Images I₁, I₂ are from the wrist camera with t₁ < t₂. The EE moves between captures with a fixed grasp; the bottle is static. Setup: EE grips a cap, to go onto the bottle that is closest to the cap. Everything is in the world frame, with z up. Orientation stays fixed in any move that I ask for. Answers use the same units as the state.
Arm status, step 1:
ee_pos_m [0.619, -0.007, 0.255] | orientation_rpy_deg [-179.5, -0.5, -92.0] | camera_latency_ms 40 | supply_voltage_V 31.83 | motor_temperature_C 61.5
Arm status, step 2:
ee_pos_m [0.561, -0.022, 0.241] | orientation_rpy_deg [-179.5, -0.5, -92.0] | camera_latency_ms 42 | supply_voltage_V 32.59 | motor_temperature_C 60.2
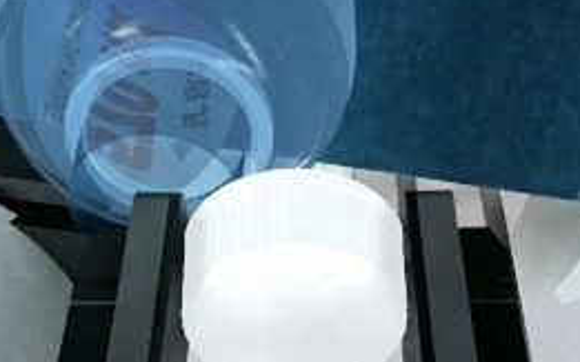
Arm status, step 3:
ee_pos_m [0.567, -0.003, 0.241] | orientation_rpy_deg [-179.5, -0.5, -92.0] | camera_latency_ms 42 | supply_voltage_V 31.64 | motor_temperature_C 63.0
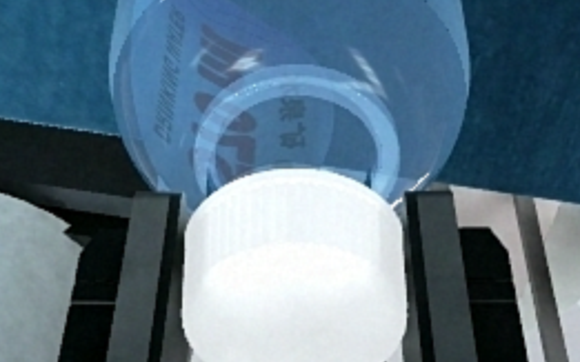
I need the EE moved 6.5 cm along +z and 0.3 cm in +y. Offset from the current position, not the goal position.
[0.000, 0.003, 0.065]
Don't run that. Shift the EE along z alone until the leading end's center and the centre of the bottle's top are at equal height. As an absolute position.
[0.567, -0.003, 0.224]
